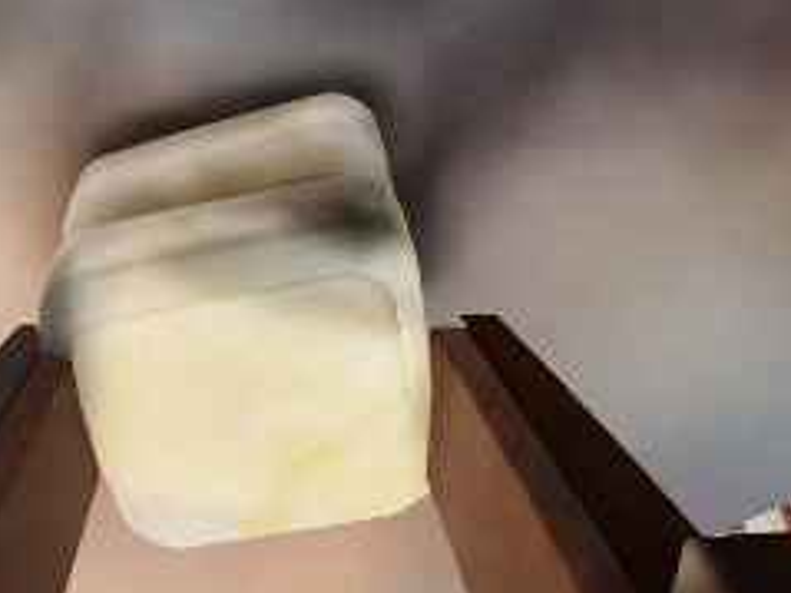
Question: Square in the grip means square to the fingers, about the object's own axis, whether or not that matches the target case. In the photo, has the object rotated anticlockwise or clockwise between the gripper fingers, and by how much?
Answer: It has rotated 12° anticlockwise between the fingers.
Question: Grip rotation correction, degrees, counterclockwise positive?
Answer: -12°
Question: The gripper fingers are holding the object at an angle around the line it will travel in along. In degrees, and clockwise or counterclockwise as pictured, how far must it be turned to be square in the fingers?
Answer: 12 degrees, clockwise
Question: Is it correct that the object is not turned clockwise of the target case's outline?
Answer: No
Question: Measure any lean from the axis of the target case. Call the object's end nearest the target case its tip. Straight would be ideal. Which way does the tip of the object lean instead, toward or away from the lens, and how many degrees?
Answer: Away from the lens, 3°
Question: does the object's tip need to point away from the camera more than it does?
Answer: no
